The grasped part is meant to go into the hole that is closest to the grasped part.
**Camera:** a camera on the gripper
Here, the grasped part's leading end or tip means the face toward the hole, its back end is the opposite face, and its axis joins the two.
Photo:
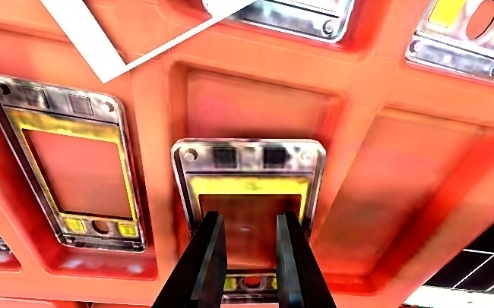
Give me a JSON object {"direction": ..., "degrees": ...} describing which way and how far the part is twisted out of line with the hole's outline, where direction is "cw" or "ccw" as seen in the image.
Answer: {"direction": "ccw", "degrees": 9.1}
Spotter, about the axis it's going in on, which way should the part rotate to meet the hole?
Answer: Clockwise
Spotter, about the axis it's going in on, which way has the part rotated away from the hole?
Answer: Counterclockwise
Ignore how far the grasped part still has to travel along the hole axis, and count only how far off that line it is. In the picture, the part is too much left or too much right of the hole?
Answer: Too much right
